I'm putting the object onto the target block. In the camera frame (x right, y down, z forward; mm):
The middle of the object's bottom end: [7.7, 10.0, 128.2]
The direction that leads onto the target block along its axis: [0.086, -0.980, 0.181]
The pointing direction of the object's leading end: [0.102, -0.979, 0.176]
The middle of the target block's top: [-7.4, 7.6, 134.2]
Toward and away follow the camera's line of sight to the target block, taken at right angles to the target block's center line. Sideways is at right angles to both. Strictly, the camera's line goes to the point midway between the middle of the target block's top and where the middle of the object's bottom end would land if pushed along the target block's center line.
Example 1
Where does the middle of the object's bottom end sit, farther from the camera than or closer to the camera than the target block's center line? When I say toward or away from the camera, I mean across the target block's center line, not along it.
Closer
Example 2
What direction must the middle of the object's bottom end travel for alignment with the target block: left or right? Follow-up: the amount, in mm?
Left, 15.3 mm
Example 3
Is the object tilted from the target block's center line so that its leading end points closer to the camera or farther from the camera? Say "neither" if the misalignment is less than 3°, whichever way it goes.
neither
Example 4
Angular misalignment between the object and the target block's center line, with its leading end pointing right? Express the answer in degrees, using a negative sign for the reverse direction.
1
